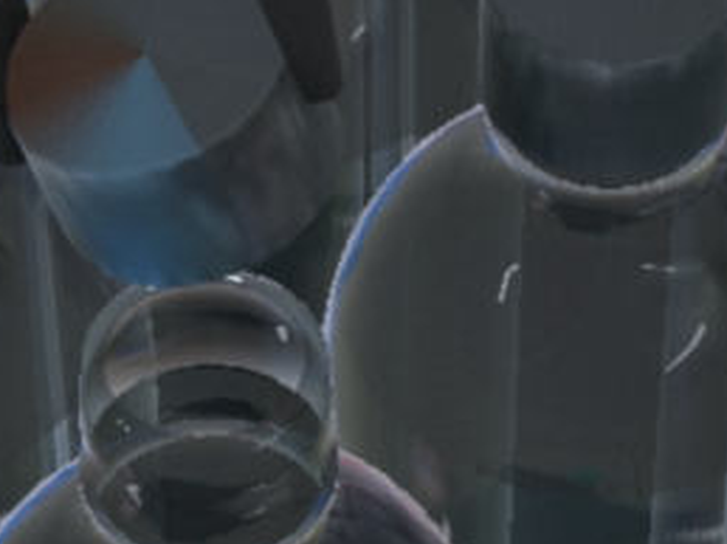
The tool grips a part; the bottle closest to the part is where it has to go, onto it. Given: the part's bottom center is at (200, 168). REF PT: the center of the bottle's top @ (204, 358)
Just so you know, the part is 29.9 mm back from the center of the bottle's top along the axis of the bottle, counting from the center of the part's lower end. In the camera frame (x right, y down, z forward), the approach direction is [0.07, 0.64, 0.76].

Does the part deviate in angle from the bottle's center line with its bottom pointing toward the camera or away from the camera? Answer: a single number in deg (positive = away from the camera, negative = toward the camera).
3
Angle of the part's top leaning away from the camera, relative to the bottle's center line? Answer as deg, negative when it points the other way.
-3
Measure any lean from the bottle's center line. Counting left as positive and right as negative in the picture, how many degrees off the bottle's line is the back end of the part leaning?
16°
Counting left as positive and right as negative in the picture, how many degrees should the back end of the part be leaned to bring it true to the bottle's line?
-16°
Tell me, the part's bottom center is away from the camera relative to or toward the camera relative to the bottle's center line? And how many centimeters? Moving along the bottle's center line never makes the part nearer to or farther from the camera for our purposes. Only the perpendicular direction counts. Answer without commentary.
Toward, 0.24 cm
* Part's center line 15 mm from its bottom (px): (152, 67)
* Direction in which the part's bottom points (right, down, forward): [0.33, 0.57, 0.75]
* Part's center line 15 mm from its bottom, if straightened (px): (195, 55)
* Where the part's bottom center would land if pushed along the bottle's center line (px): (208, 376)
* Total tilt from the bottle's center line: 16°
